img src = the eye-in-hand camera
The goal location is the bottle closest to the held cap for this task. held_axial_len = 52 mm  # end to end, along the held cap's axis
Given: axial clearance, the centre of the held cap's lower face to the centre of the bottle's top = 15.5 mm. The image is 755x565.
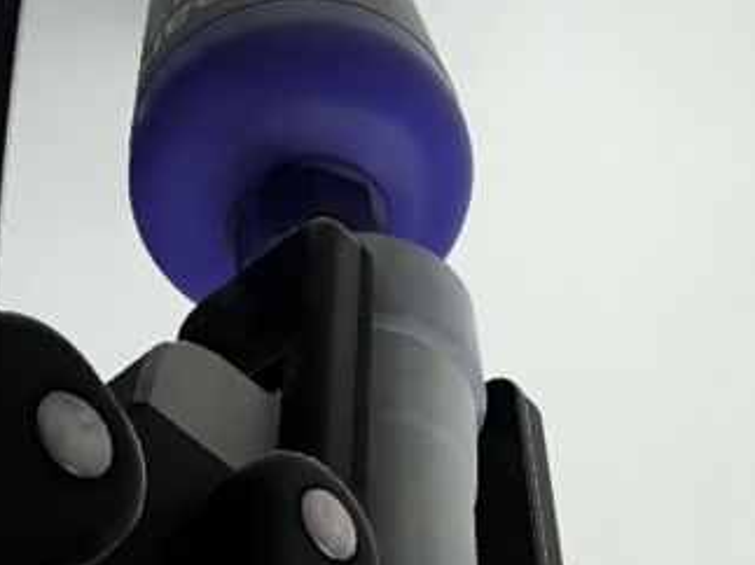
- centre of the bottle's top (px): [317, 278]
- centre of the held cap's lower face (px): [362, 326]
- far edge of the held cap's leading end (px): [376, 410]
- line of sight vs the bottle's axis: 35°
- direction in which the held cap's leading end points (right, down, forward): [-0.02, -0.59, 0.80]
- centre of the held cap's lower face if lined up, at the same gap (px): [329, 356]
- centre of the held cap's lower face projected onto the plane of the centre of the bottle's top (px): [346, 249]
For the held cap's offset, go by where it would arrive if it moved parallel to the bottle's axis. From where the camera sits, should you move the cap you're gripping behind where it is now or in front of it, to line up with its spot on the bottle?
Behind
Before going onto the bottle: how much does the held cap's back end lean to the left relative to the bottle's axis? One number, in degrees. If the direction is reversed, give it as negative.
7
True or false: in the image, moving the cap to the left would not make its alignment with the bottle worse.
True
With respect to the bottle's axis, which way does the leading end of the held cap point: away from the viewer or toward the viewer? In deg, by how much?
away, 1°
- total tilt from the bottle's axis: 7°
